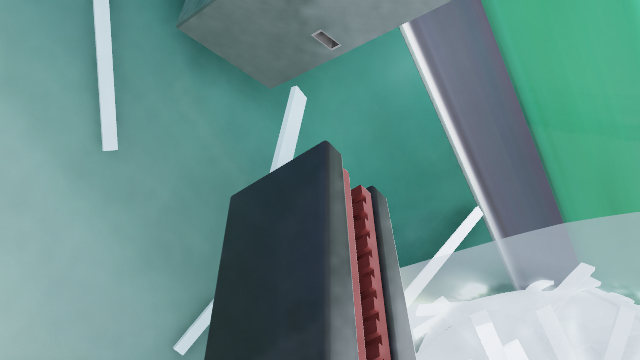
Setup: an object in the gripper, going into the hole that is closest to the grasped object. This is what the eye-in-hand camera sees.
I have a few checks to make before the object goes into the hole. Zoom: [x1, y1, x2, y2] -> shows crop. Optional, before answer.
[220, 0, 490, 270]
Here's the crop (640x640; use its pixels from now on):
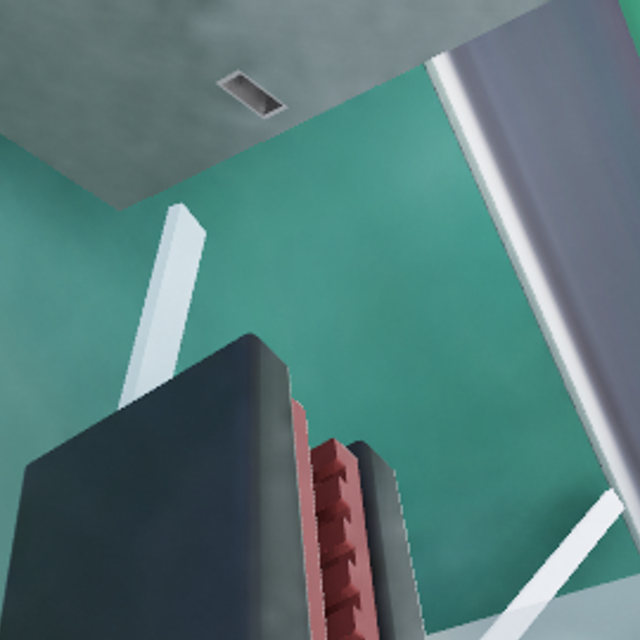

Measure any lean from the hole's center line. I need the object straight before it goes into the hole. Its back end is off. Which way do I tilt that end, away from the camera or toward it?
Away from the camera.

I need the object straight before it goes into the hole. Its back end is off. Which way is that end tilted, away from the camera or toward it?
Toward the camera.

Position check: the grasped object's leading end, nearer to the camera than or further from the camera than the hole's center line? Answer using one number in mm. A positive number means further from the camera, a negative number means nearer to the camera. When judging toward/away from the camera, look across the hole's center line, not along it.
-6.9

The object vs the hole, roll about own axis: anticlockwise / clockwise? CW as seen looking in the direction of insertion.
clockwise

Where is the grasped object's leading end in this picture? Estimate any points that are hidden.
(187, 219)

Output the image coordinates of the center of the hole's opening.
(252, 95)

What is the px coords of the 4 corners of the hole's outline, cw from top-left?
(221, 84), (240, 73), (283, 105), (263, 116)

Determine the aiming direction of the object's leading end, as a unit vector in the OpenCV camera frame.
[0.16, -0.79, 0.59]

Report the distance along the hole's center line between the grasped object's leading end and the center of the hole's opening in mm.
20.9 mm

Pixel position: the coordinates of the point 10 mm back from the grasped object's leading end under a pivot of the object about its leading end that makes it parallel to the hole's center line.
(163, 310)

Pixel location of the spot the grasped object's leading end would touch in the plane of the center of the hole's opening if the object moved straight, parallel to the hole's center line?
(234, 46)

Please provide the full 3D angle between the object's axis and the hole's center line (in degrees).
11.4
